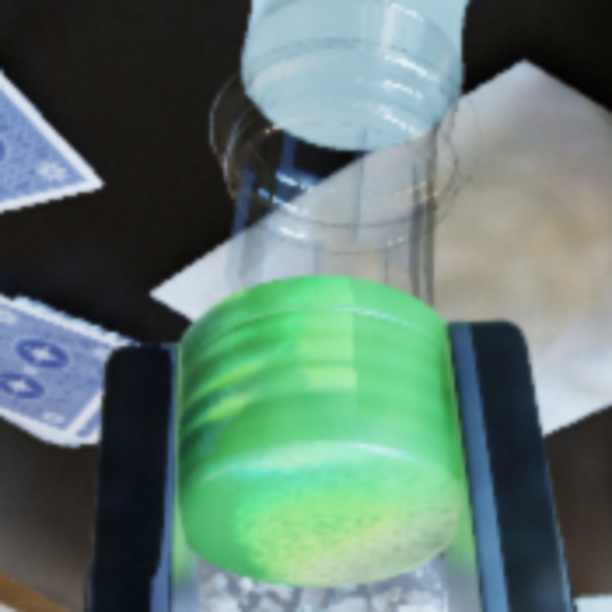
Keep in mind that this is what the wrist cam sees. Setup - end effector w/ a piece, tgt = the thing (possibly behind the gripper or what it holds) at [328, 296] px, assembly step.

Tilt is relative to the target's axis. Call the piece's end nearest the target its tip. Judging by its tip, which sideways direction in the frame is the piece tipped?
Left

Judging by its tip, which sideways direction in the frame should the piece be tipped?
Right

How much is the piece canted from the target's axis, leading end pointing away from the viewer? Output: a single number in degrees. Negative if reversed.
+7

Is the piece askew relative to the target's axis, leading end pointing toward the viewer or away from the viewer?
away

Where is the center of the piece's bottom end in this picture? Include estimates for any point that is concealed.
(317, 363)

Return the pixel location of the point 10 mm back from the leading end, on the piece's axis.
(319, 452)

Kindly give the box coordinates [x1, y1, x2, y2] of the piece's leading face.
[176, 272, 455, 439]

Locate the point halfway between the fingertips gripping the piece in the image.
(313, 386)

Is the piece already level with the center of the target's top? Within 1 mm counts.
no

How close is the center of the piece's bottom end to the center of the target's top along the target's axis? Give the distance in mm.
8 mm

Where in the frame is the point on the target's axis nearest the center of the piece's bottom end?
(320, 368)

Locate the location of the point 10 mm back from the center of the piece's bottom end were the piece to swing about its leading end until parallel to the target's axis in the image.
(306, 458)

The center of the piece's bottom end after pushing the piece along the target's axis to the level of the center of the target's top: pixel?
(325, 291)
